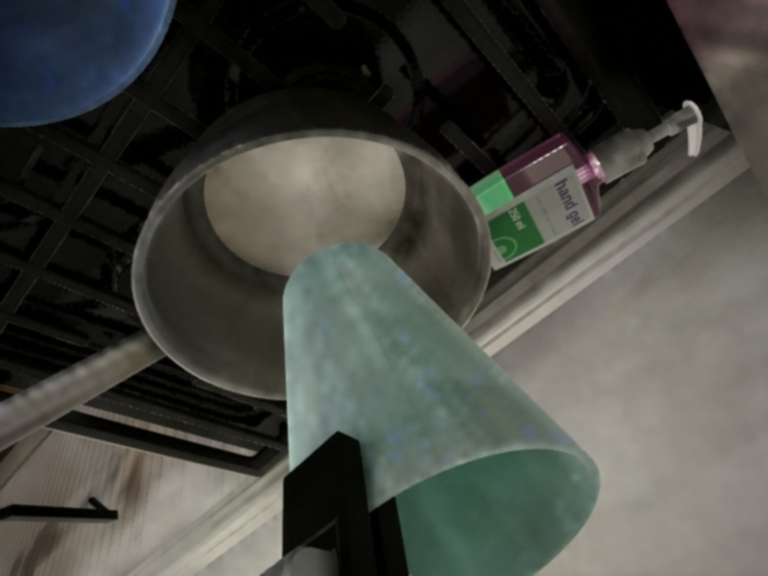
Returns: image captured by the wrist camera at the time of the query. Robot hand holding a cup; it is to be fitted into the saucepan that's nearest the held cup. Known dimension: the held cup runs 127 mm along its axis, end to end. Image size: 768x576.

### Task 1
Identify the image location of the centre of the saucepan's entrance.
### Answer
(324, 296)

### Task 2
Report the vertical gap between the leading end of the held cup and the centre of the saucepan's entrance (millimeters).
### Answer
30

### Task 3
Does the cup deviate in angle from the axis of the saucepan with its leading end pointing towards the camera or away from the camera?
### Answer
away

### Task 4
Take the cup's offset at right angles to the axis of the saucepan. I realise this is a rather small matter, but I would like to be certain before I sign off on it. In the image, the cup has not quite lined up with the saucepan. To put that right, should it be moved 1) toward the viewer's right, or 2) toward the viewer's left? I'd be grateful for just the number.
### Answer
2

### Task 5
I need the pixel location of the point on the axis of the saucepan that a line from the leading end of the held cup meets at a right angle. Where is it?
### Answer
(331, 336)

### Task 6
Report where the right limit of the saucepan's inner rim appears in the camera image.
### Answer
(485, 265)

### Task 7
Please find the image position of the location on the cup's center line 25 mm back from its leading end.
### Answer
(356, 324)

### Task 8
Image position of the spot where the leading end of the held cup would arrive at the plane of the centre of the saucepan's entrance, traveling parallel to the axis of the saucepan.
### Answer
(333, 252)

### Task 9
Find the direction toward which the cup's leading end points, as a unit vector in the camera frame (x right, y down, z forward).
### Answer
[-0.32, -0.55, 0.77]

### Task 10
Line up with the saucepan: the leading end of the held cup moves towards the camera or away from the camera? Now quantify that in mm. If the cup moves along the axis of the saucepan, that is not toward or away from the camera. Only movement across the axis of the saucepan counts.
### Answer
29 mm away

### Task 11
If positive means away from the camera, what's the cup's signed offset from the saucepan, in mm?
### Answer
-29 mm

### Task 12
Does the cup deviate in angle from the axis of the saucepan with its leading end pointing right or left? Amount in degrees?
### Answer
7 degrees left

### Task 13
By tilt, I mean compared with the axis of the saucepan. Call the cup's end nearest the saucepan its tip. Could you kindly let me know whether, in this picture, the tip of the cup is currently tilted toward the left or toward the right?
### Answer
The tip is tilted toward the left.

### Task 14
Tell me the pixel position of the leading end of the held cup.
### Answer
(341, 292)

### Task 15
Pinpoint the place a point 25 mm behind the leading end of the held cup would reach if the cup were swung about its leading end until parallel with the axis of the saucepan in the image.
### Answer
(349, 331)

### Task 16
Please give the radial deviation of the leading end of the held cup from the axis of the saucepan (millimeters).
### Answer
30
